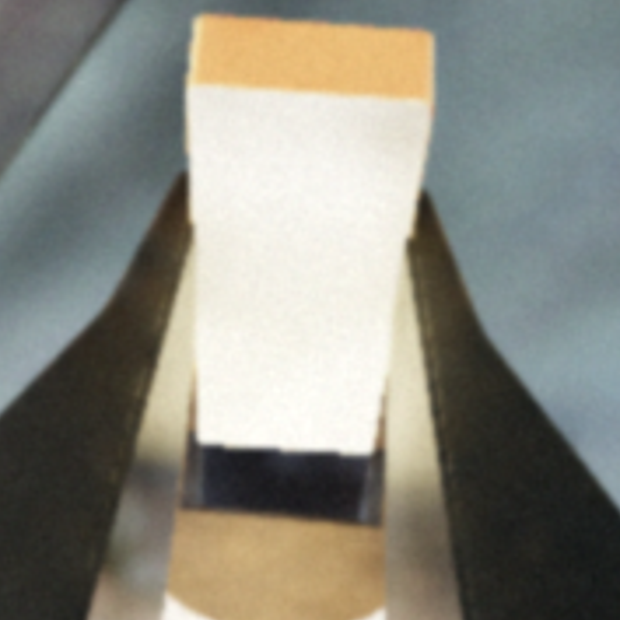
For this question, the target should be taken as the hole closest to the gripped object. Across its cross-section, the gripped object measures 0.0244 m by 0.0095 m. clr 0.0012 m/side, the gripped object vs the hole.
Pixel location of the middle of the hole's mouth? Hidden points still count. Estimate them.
[284, 478]
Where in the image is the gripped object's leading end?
[287, 419]
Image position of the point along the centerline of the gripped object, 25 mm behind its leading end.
[293, 325]
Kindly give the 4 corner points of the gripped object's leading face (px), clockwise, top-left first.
[203, 385], [373, 395], [372, 454], [197, 444]
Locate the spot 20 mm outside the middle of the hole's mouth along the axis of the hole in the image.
[290, 413]
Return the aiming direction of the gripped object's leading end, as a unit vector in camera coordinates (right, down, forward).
[-0.07, 0.54, 0.84]
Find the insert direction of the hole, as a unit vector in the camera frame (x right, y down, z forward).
[-0.09, 0.57, 0.82]
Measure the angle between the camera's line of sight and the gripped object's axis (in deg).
29
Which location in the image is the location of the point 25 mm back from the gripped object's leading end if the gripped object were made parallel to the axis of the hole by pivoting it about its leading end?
[296, 320]
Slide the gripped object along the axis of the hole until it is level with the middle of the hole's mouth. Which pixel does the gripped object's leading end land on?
[279, 503]
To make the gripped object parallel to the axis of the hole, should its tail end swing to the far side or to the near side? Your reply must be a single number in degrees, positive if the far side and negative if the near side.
2
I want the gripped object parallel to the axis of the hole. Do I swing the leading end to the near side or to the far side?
Near side
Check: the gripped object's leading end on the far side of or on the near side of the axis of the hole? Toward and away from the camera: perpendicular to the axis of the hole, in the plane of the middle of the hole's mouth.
Near side
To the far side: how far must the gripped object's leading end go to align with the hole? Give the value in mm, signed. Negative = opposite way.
4.3
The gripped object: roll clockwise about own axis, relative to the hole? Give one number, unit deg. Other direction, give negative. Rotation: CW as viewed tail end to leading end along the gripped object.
-2
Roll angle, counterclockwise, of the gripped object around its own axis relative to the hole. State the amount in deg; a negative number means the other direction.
2
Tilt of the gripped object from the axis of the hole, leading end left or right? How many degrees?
1° right
